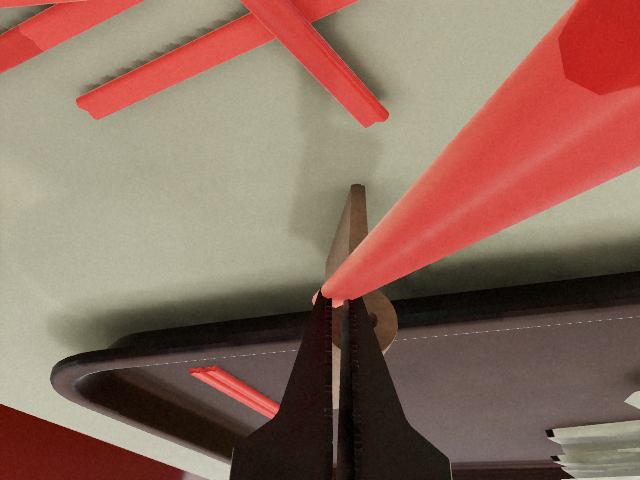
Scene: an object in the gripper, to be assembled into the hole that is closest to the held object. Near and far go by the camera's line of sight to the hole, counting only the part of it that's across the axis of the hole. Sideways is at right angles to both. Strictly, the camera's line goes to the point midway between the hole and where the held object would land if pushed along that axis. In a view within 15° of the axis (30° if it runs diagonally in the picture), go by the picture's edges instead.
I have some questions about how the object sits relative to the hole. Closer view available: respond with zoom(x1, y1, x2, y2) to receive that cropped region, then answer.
zoom(260, 190, 420, 350)
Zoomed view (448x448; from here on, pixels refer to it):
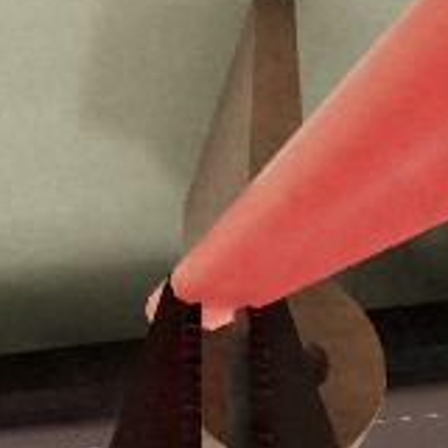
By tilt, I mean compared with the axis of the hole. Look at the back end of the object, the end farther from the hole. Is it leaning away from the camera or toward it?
Toward it
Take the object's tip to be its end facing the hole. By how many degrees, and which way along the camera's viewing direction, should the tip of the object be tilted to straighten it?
20.9° toward the camera
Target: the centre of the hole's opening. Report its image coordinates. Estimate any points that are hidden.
(280, 362)
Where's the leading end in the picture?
(186, 310)
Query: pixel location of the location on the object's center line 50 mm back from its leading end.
(256, 261)
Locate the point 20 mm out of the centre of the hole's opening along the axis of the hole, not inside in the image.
(336, 254)
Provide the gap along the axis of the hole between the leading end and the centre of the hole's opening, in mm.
1.5 mm
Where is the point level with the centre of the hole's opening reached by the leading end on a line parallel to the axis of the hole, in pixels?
(183, 318)
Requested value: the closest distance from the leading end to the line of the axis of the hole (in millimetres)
8.4 mm
